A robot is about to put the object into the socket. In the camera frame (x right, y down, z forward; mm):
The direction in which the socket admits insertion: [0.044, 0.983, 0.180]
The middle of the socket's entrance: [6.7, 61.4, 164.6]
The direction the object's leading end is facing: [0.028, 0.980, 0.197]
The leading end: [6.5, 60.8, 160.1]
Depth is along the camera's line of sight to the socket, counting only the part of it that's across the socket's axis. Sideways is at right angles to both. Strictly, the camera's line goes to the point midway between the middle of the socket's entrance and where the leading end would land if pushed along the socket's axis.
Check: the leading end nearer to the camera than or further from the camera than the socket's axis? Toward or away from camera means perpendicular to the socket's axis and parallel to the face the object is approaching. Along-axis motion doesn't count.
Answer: nearer

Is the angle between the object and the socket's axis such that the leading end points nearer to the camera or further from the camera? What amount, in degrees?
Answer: further, 1 degree

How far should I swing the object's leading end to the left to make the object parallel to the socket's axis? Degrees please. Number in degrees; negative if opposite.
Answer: -1
